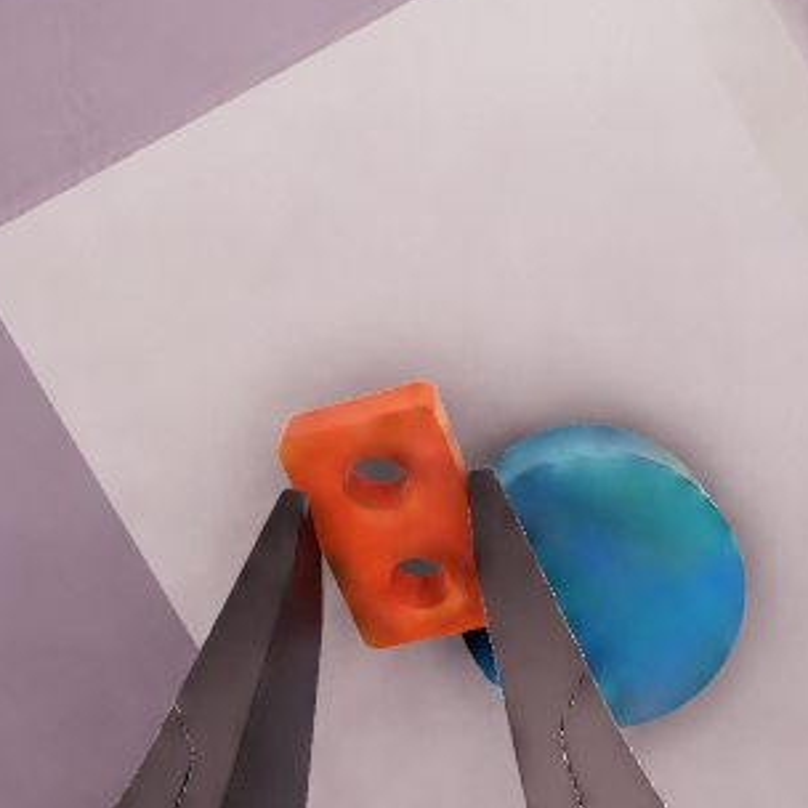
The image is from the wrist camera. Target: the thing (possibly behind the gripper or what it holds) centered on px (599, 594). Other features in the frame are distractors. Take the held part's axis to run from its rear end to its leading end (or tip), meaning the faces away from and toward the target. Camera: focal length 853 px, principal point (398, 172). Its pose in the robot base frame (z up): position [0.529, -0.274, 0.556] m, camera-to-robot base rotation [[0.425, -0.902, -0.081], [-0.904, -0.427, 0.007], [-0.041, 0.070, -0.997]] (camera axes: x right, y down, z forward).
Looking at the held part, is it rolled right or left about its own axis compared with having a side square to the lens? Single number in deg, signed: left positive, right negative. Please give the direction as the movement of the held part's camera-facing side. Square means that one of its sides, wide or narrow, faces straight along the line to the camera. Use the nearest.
23.4
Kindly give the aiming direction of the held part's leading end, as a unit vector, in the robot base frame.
[0.24, 0.09, -0.97]
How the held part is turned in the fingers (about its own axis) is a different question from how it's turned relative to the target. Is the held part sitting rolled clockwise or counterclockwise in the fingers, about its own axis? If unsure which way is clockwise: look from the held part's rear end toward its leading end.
counterclockwise
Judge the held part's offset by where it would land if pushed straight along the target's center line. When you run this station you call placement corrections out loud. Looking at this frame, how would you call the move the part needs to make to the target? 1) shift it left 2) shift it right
2
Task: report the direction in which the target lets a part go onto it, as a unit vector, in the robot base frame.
[0.00, 0.00, -1.00]
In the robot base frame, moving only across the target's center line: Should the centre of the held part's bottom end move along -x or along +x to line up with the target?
-x
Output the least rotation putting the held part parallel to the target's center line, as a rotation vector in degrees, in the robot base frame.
[-5, 14, 0]
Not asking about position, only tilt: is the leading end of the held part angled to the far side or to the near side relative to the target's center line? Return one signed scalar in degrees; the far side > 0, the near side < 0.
-14.5
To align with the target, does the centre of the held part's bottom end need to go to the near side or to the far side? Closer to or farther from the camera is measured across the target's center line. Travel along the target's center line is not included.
far side
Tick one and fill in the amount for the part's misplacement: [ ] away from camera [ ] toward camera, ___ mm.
Toward camera, 25.7 mm
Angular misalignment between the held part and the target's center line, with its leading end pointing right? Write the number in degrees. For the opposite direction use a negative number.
3.7
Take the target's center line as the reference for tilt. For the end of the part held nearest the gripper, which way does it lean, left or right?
left
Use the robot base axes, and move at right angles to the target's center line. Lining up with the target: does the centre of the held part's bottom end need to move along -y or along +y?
-y
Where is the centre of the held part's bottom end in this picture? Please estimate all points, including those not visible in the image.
(400, 504)
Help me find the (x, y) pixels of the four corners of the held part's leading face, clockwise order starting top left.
(280, 416), (432, 376), (513, 587), (371, 619)
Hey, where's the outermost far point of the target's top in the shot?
(620, 732)
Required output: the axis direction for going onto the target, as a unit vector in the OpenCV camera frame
[0.04, -0.07, 1.00]
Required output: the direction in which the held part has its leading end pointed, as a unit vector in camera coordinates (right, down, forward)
[0.06, -0.32, 0.94]
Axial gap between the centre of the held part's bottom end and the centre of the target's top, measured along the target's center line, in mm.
9.7 mm
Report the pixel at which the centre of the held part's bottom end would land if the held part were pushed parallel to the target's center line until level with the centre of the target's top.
(402, 479)
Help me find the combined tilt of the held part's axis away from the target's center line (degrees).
14.9°
